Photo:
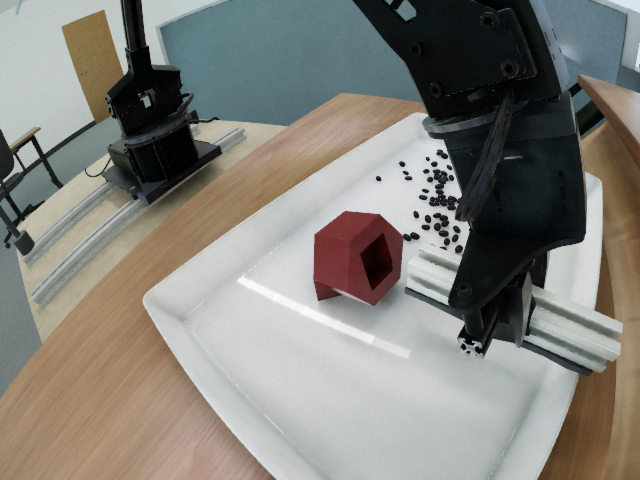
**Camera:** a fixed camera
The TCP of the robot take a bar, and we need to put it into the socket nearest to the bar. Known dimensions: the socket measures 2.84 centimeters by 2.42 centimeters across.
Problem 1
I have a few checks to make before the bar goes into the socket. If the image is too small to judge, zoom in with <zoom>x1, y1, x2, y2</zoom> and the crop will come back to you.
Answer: <zoom>350, 200, 480, 330</zoom>
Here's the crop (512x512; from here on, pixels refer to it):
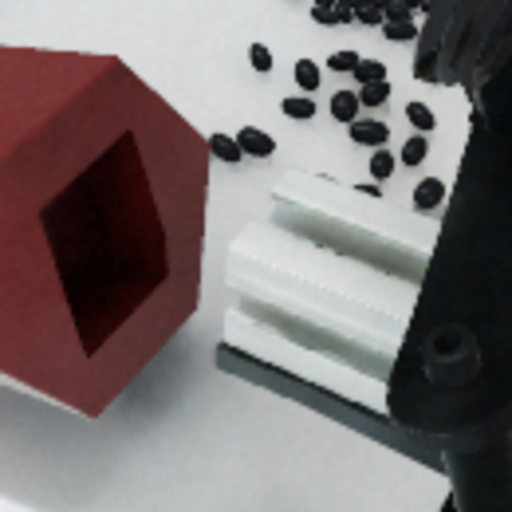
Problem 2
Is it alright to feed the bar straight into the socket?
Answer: No. Swing the bar's tail end 8.8 deg up in the image and 14.6 deg towards the camera, pivoting on its leading end. Shift the bar 2 mm down in the image and 3 mm towards the camera. Then slide it straight in.
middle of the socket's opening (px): (109, 244)
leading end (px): (251, 266)
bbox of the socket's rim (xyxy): [32, 126, 175, 359]
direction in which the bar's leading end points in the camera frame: [-0.74, -0.32, 0.59]
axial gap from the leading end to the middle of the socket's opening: 25 mm
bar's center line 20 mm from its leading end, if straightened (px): (369, 294)
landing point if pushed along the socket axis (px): (124, 236)
